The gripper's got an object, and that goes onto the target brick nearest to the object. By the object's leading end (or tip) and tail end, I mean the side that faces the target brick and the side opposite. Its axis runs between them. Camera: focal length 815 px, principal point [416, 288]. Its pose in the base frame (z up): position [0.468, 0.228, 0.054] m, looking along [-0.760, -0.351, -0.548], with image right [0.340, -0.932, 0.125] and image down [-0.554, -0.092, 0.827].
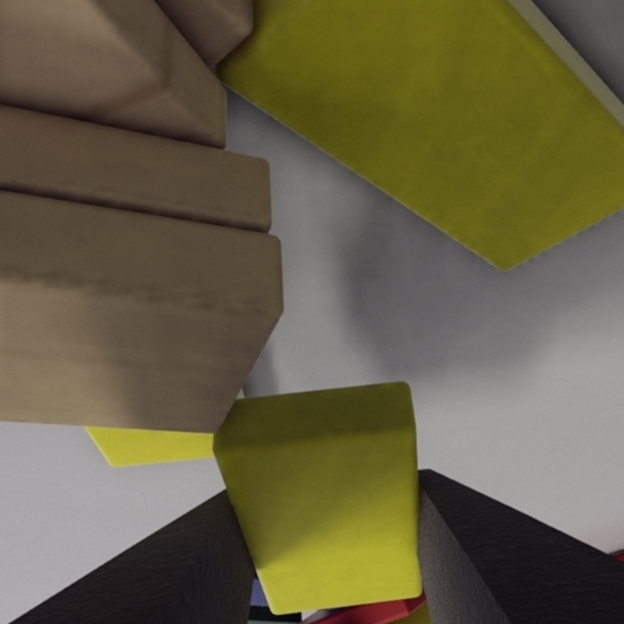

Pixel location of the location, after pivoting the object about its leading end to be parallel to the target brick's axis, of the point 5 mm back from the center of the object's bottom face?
[333, 525]

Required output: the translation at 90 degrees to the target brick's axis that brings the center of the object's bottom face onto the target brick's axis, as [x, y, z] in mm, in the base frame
[-6.1, 22.4, 0.0]

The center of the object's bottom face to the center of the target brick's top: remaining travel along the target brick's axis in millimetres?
13.7 mm

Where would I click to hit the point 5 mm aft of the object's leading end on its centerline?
[332, 522]

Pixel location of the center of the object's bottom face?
[330, 486]

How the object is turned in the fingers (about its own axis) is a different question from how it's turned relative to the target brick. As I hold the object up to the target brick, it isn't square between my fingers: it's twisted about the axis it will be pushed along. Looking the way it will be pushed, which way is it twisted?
Counterclockwise

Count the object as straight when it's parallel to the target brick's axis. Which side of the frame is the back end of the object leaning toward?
Left

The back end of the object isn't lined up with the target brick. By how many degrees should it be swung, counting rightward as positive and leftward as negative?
+2°

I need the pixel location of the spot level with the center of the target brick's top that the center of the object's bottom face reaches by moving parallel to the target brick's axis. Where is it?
[324, 390]

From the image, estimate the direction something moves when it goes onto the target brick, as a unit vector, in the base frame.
[0.00, 0.00, -1.00]

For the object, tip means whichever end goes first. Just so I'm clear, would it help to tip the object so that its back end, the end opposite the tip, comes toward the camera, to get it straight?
No

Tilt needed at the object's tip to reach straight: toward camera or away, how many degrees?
Toward, 10°

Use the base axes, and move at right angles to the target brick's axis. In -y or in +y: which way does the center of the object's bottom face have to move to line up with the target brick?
+y

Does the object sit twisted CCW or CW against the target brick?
It sits twisted 4° CCW.

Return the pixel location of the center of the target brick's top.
[148, 402]
